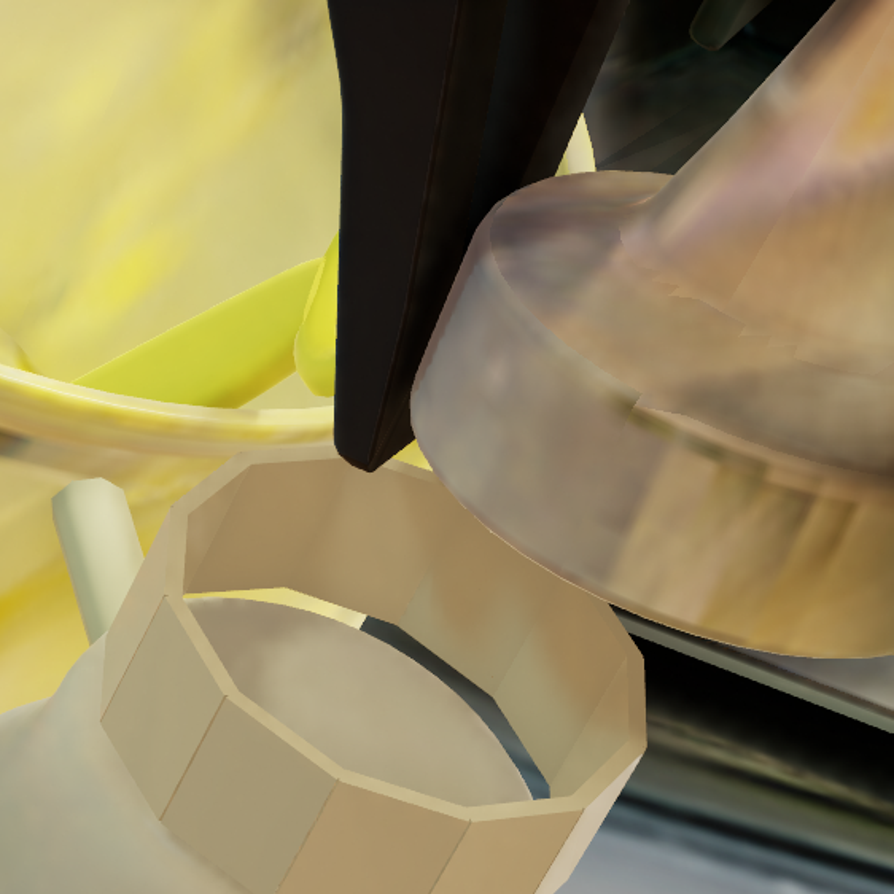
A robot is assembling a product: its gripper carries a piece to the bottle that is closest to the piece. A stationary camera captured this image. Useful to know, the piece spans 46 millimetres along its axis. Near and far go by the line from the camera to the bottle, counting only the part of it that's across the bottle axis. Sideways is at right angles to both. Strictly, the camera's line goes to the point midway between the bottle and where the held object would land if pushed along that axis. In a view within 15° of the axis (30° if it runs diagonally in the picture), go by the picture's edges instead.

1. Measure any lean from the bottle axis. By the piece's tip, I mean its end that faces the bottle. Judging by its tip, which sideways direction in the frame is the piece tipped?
Right

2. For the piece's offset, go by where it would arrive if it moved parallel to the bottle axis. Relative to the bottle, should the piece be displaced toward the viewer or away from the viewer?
Toward the viewer

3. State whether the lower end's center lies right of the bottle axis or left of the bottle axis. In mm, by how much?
13.6 mm right

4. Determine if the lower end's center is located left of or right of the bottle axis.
right

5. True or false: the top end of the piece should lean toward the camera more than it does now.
True

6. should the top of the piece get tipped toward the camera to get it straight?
yes

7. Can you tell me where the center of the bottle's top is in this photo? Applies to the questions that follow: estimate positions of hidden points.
(407, 627)

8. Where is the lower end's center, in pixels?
(692, 500)

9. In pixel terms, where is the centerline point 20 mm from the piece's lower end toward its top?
(779, 271)

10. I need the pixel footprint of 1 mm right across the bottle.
13.6

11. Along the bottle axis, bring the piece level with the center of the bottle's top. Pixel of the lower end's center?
(611, 638)

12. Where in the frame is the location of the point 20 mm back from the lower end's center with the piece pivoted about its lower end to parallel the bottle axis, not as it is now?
(808, 300)
